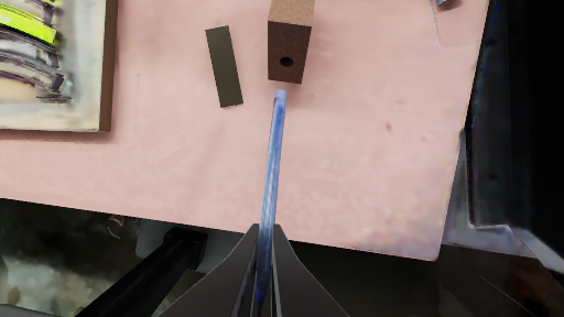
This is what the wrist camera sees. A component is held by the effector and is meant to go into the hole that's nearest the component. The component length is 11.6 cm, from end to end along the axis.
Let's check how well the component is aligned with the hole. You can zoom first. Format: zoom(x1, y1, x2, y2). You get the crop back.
zoom(230, 30, 350, 150)
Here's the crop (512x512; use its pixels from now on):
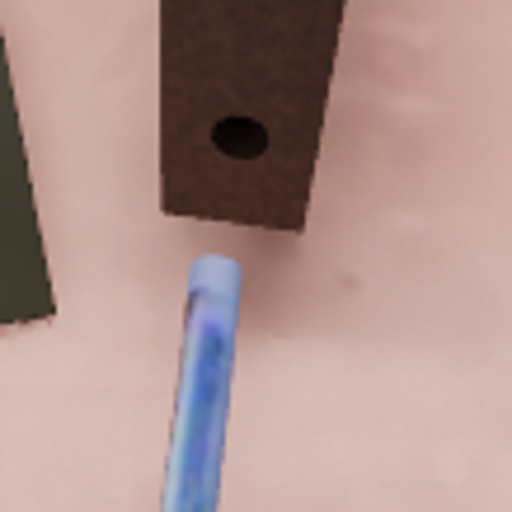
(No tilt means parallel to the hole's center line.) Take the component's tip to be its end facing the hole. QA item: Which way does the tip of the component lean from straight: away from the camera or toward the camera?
The tip leans 4° toward the camera.
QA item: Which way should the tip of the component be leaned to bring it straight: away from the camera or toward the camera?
The tip should be leaned 4° away from the camera.
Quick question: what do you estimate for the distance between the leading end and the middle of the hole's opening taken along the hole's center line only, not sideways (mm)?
22 mm
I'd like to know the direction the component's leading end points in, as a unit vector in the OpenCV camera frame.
[0.08, -0.94, 0.34]
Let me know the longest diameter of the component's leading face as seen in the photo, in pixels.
53 px
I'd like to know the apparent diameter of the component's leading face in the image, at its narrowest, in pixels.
31 px
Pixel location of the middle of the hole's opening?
(240, 137)
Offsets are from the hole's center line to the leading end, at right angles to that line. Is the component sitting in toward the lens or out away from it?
out
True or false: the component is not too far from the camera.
False
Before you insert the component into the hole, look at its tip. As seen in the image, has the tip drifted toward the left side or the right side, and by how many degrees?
The left side, 3 degrees
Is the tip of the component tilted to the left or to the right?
The tip is tilted to the left.
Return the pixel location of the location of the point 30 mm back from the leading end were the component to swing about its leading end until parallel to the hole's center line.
(185, 456)
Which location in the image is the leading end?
(215, 271)
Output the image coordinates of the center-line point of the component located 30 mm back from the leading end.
(196, 464)
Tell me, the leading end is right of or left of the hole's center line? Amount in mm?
0 mm
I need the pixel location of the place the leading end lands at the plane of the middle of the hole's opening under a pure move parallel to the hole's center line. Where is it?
(235, 153)
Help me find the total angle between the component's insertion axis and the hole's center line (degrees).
5°
